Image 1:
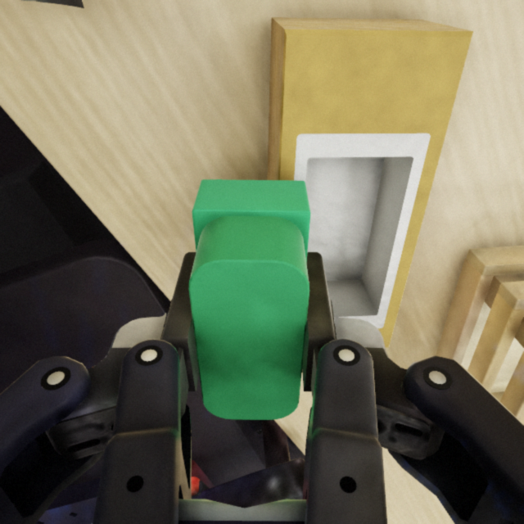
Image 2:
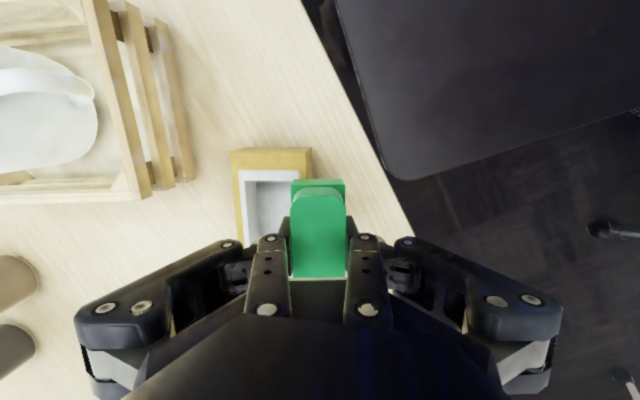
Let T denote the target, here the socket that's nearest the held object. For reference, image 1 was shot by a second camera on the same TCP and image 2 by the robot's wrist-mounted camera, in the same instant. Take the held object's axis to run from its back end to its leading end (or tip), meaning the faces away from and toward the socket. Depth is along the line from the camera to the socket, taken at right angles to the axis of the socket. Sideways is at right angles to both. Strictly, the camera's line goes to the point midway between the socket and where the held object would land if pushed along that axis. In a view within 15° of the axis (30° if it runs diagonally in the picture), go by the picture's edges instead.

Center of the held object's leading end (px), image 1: x=253, y=265
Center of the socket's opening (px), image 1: x=347, y=247
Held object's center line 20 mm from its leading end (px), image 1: x=251, y=305
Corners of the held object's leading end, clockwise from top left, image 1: x=200, y=179, x=305, y=180, x=294, y=332, x=213, y=331
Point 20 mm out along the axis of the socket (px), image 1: x=362, y=281
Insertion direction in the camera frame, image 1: [-0.08, -0.57, 0.82]
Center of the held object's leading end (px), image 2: x=318, y=225
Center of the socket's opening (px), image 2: x=271, y=227
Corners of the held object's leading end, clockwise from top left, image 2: x=293, y=179, x=342, y=178, x=341, y=267, x=296, y=268
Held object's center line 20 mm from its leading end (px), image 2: x=318, y=237
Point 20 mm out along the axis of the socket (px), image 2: x=263, y=239
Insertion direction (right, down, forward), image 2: [0.07, -0.28, 0.96]
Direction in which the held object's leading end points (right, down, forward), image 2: [-0.01, -0.25, 0.97]
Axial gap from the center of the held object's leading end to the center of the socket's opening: 4 mm
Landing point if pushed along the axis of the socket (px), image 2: x=318, y=223
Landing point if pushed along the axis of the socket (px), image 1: x=252, y=258
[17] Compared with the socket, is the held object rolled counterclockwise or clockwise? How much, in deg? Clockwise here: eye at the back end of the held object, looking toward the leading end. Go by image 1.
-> 1° counterclockwise
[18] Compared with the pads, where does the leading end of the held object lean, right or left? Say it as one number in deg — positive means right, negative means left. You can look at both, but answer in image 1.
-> 0
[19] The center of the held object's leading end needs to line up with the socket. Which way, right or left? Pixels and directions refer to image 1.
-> Right
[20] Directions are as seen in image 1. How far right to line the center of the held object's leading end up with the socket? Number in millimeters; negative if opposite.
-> 33
